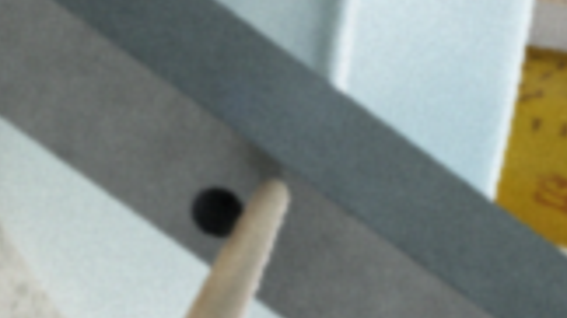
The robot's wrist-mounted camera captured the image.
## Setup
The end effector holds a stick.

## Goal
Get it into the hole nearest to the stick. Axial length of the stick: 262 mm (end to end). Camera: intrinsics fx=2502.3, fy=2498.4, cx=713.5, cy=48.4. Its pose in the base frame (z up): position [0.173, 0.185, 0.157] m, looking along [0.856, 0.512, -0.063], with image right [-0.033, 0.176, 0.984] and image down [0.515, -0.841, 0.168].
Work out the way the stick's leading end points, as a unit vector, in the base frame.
[0.71, 0.69, -0.14]
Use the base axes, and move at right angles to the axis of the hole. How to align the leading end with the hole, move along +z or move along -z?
-z
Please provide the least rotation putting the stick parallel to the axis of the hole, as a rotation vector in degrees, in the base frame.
[6, -5, 2]
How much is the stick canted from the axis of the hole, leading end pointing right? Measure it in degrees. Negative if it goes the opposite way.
-8
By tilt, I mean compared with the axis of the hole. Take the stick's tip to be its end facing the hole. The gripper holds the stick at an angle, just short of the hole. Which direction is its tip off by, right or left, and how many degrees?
Left, 8 degrees
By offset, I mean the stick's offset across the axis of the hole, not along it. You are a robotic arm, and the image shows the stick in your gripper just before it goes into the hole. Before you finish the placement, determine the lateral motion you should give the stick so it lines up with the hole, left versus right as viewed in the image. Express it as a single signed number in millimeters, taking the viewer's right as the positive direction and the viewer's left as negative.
-7 mm
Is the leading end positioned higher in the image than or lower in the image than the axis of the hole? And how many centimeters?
higher, 0.4 cm
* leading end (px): (274, 189)
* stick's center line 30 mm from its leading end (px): (234, 276)
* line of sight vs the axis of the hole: 25°
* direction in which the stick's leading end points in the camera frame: [-0.04, -0.24, 0.97]
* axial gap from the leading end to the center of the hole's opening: 0.2 cm
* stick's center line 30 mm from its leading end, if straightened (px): (193, 278)
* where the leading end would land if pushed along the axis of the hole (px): (279, 184)
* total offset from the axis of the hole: 0.8 cm
